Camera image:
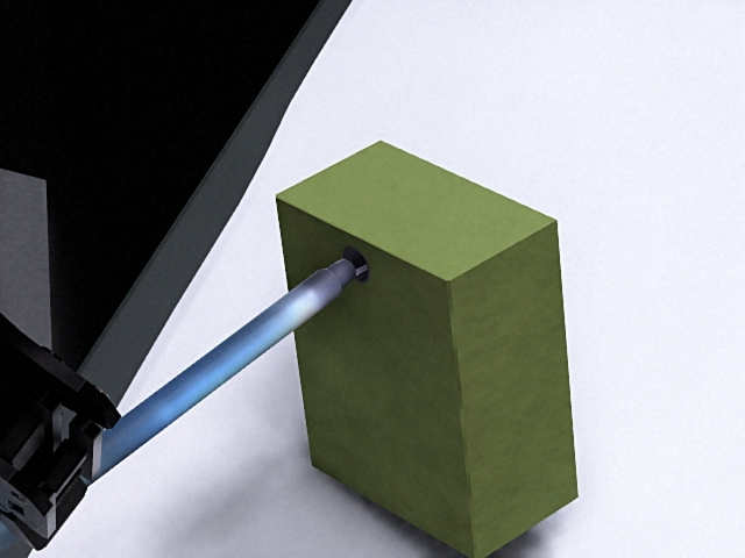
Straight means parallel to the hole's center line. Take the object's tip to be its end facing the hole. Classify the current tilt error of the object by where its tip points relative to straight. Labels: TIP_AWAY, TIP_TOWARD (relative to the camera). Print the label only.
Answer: TIP_AWAY
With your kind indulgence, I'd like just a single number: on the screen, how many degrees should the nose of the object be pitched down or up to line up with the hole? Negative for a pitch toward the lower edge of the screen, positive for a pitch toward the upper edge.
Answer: -7°
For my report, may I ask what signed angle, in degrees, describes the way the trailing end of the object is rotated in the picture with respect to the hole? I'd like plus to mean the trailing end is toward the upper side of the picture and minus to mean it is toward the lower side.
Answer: -7°
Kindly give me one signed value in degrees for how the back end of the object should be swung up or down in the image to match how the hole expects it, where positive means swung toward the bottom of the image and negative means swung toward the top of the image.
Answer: -7°
